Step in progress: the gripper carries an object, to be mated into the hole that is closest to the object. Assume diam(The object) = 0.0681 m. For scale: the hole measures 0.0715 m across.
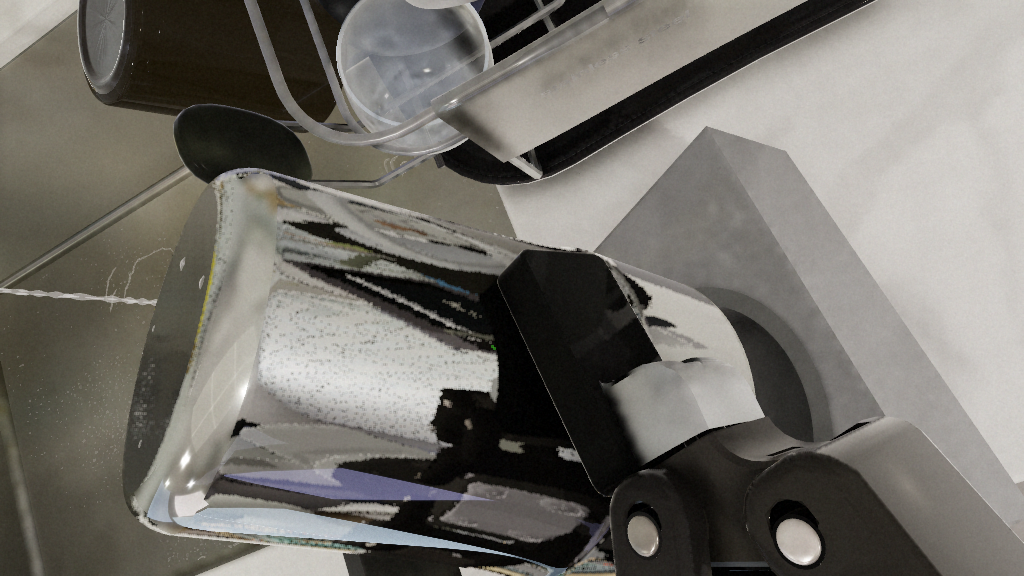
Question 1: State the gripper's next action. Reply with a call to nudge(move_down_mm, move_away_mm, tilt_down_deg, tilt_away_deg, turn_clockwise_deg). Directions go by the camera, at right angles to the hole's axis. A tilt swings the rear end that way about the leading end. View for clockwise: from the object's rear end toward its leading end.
nudge(1.7, 21.1, 9, 2, 0)
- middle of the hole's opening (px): [700, 428]
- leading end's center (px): [629, 424]
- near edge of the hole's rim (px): [812, 425]
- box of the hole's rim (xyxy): [616, 305, 813, 560]
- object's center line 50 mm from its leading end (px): [439, 386]
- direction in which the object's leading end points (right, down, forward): [0.81, 0.25, 0.54]
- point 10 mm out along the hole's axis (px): [676, 429]
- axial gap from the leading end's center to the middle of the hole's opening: 47 mm
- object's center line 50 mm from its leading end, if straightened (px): [432, 430]
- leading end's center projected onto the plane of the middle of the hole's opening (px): [761, 419]
